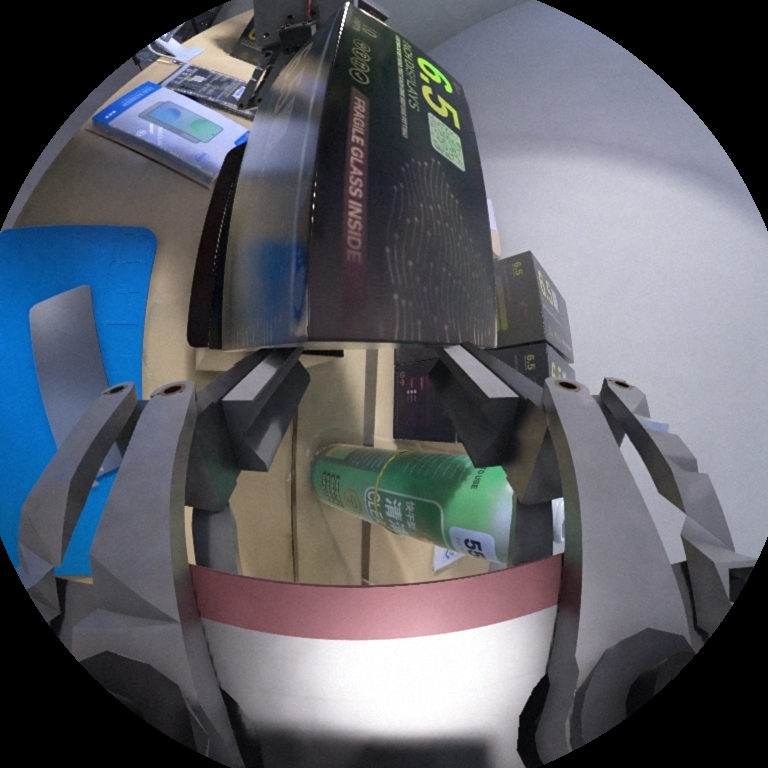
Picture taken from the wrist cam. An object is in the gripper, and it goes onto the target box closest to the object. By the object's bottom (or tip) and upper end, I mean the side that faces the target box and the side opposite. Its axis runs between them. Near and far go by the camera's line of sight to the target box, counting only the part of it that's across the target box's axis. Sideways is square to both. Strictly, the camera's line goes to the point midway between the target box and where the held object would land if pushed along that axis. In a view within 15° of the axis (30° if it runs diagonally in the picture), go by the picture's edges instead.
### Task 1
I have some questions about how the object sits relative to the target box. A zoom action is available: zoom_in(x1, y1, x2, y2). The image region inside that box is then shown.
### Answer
zoom_in(100, 30, 570, 500)
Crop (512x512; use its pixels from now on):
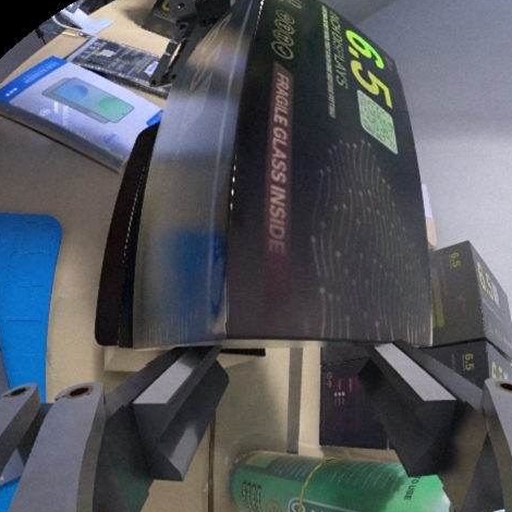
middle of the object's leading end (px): [222, 201]
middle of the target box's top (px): [204, 222]
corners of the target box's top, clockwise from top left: [160, 118], [265, 158], [266, 356], [115, 348]
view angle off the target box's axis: 39.9°
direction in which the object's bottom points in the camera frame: [-0.68, -0.07, 0.73]
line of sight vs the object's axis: 37.5°
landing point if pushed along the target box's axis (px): [204, 222]

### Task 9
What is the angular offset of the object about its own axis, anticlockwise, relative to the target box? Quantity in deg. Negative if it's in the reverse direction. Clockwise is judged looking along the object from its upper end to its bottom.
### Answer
+4.6

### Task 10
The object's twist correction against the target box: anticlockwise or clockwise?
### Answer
The twist correction is clockwise.

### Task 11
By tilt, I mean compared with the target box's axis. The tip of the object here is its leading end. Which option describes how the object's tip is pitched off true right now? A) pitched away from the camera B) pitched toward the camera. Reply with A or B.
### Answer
A

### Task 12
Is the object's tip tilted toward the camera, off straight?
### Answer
No.
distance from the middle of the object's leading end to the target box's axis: 0.4 mm
